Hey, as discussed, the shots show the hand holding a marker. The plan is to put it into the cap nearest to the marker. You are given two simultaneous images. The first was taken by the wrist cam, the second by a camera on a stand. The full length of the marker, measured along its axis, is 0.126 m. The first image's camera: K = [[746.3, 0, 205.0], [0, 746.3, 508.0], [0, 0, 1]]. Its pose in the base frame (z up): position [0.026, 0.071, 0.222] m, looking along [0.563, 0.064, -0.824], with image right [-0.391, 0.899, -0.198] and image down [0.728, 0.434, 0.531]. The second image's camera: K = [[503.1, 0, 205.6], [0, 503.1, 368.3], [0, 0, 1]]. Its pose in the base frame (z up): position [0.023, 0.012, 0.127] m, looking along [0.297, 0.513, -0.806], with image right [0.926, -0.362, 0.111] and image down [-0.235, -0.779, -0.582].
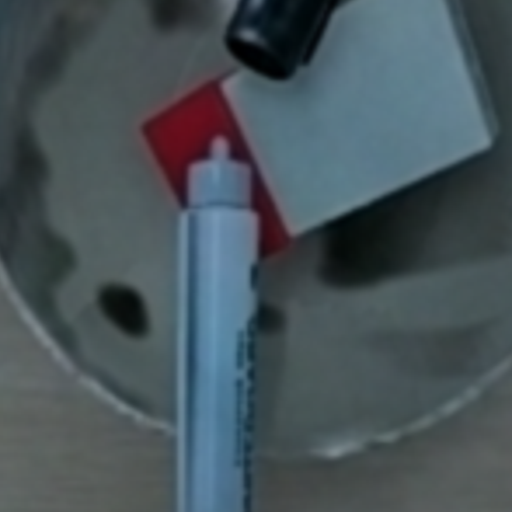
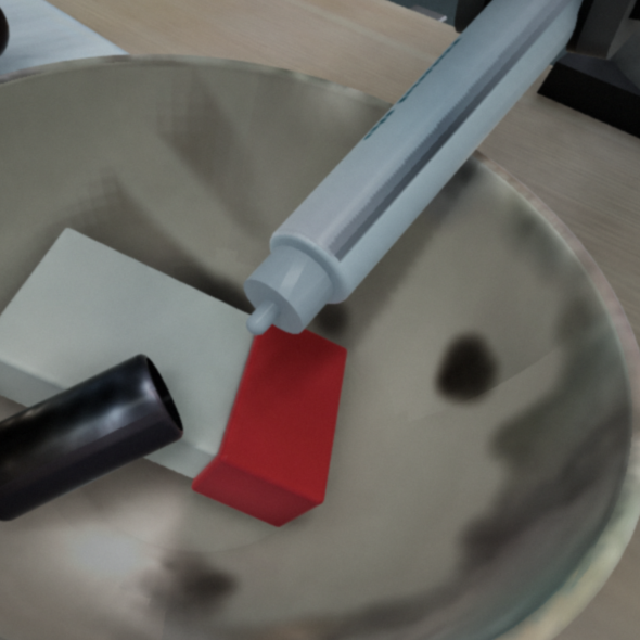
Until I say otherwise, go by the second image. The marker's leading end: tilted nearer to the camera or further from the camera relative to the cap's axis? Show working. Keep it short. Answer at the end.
If it were straight, the marker would be seen about 95° from end-on
It's seen about 108° from end-on
Its back end leans 108 - 95 = 13° further from the camera, so its leading end points nearer to the camera
=> nearer
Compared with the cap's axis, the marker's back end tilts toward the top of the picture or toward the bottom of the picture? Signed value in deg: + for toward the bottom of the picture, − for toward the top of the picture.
-21
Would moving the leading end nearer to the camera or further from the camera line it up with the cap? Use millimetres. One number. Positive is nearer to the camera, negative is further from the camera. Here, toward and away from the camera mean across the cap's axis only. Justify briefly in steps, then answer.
The second image: leading end at (250, 332), cap at (164, 393)
The first image: leading end at (220, 137), cap at (257, 60)
Let g be the gap along the axis, d the offset away from the second image's camera, and s the offset downward in the second image
s ≈ -2.8 mm
In the second image it looks 15.2 mm out along the axis: 0.99 g + 0.12 d = 15.2
In the first image it looks -0.4 mm across the axis (right is positive): 0.62 d - 0.79 s = -0.4
Solving: g = 15.9 mm, d = -4.2 mm
=> -4.2
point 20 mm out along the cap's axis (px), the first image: (210, 164)
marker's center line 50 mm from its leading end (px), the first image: (216, 409)
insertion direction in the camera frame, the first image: [0.44, -0.87, -0.21]
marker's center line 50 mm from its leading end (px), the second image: (442, 118)
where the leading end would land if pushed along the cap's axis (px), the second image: (153, 378)
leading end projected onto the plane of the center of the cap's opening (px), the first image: (259, 51)
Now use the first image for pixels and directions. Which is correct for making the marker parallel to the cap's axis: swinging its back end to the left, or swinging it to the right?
left
